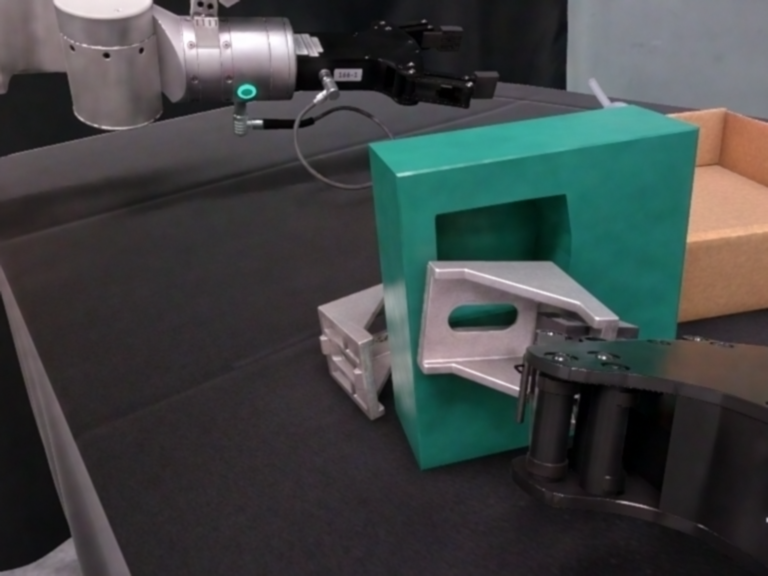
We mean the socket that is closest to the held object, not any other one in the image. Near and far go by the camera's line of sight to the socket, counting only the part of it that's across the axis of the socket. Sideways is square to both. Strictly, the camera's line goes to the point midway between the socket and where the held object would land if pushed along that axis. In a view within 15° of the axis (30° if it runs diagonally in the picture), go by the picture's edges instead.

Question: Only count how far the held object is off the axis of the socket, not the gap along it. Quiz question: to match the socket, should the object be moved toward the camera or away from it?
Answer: Toward it
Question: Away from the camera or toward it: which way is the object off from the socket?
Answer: away
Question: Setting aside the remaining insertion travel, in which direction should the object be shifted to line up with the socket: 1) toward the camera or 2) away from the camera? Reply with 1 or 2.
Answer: 1
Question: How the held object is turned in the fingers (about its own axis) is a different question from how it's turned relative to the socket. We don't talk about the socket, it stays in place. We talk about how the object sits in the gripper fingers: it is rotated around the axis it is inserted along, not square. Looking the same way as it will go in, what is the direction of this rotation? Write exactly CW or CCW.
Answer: CCW
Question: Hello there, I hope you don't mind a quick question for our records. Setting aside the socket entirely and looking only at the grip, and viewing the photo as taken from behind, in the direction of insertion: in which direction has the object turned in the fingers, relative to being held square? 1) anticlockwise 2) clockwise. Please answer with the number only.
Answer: 1
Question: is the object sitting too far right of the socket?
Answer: no
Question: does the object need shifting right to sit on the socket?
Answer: yes
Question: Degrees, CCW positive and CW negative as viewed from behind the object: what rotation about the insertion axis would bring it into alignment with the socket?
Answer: 9°
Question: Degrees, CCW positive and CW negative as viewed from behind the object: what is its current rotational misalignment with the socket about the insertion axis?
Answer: -9°
